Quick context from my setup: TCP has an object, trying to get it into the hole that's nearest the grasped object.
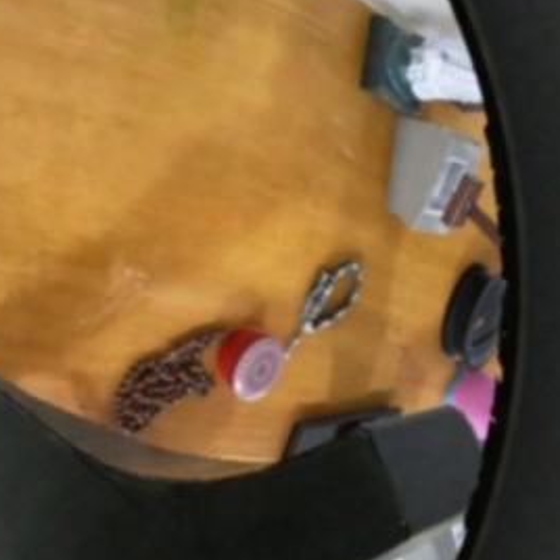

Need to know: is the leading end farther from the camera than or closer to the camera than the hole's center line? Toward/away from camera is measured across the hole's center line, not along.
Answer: Closer
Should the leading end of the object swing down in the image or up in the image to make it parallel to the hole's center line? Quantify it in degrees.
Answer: Down, 2 degrees
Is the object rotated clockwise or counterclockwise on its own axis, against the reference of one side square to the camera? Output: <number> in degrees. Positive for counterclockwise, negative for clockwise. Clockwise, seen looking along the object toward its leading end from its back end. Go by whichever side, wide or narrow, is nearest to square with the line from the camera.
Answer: 16
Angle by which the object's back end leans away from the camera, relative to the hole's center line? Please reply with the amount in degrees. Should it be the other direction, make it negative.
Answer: 4
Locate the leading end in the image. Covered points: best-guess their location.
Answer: [458, 197]
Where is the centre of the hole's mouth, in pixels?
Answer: [446, 186]
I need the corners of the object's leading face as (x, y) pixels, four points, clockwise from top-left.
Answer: [463, 172], [476, 174], [453, 220], [439, 219]
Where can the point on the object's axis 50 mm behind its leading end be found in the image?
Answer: [490, 230]
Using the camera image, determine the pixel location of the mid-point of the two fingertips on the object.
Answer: [552, 287]
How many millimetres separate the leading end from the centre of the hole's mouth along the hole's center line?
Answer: Can't tell exactly from this far: roughly 0 to 58 mm. A closer look would settle it.
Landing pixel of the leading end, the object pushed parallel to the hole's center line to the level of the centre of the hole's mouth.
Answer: [441, 182]
